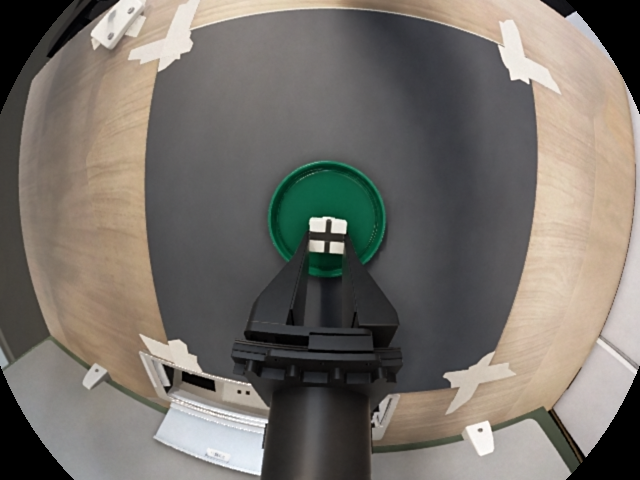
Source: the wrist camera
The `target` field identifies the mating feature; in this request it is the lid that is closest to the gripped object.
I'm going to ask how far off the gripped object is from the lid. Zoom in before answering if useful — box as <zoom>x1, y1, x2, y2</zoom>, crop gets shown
<zoom>220, 110, 450, 340</zoom>
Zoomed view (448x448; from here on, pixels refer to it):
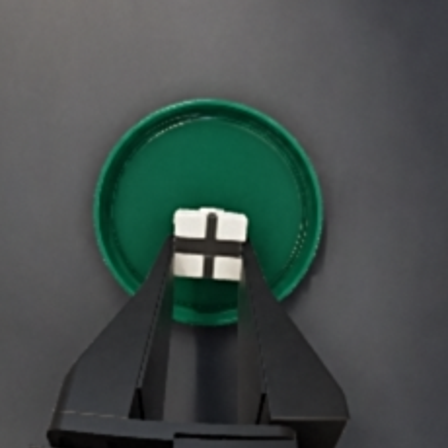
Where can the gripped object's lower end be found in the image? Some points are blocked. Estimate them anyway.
(205, 240)
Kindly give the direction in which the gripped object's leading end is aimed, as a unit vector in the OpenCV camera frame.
[0.04, -0.22, 0.97]
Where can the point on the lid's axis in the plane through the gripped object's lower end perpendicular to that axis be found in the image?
(206, 219)
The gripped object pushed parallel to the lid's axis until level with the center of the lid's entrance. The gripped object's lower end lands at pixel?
(206, 236)
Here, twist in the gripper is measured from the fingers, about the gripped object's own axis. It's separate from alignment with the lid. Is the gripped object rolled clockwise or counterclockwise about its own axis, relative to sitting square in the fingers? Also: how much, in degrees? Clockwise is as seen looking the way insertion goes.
2° clockwise
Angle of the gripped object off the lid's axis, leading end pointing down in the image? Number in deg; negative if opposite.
0
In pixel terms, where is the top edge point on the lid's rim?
(207, 104)
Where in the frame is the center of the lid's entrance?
(207, 216)
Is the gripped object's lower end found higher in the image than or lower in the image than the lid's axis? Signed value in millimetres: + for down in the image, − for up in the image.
7.9
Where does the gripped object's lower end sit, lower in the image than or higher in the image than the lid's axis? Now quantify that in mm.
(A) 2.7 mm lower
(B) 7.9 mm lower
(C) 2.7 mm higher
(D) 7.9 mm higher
B
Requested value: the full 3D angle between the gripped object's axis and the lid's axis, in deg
2
